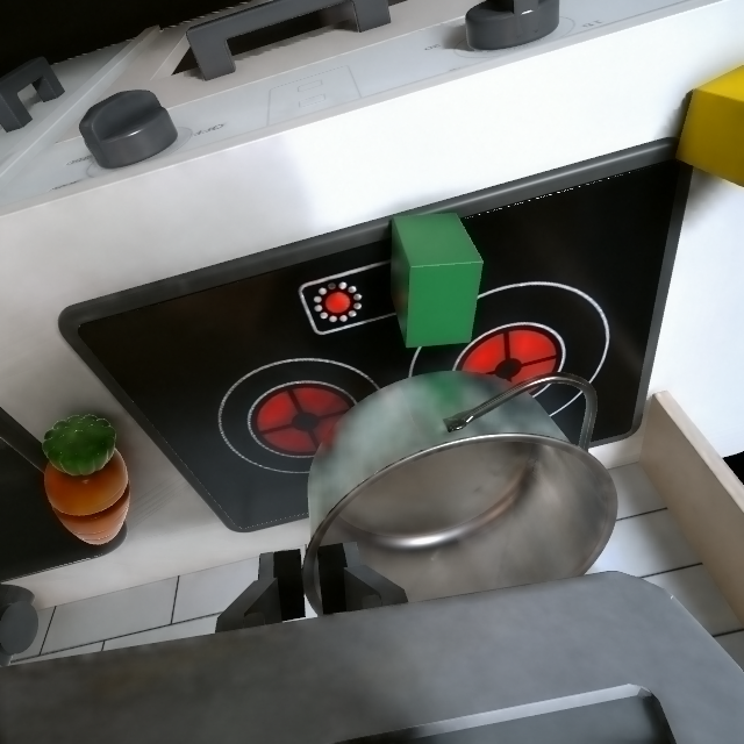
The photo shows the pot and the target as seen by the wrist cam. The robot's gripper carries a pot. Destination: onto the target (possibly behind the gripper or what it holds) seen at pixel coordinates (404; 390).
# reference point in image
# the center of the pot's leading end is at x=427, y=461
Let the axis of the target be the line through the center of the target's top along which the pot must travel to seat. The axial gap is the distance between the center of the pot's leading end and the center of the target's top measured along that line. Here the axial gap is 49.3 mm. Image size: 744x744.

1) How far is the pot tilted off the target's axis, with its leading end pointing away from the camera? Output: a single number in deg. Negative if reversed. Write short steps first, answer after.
Leading end at x=427, y=461
50 mm back along its center line: x=463, y=553
If it were straight, that would be at x=454, y=565
The difference has a component of 7.5 px closer to the camera
At about 1.22 px/mm, that's 7.5 / 1.22 = 6.1 mm
Its back end leans asin(6.1 / 50) = 7° that way, so its leading end points farther from the camera
Final answer: 7
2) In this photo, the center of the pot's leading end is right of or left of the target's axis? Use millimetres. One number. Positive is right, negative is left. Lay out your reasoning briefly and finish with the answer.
Leading end at x=427, y=461, target at x=404, y=390
Gap along the axis ≈ 49.3 mm
Pushed straight on, it lands at x=408, y=386
Its miss has a component of 4.1 px right
Scale that way ≈ 1.9 px/mm
Offset = 4.1 / 1.9 = 2.2 mm
Final answer: 2.2
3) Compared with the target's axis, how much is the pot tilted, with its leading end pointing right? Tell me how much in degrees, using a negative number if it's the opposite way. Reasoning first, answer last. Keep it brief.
Leading end at x=427, y=461
50 mm back along its center line: x=463, y=553
If it were straight, that would be at x=454, y=565
The difference has a component of 10.7 px right
At about 2.64 px/mm, that's 10.7 / 2.64 = 4.1 mm
Its back end leans asin(4.1 / 50) = 5° that way, so its leading end points left
Final answer: -5
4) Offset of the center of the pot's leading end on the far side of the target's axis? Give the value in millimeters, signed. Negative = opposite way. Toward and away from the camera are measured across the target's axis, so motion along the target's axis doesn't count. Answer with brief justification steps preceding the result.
Leading end at x=427, y=461, target at x=404, y=390
Gap along the axis ≈ 49.3 mm
Pushed straight on, it lands at x=408, y=386
Its miss has a component of 2.7 px closer to the camera
Scale that way ≈ 1.33 px/mm
Offset = 2.7 / 1.33 = 2.0 mm
Final answer: -2.0
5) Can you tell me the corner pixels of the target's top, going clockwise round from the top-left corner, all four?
x=70, y=327, x=683, y=155, x=631, y=433, x=238, y=530
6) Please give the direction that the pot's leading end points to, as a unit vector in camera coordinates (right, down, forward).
[-0.18, -0.55, 0.81]
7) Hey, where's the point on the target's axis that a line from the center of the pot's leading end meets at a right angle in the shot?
x=423, y=465
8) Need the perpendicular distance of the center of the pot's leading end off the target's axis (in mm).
3.0
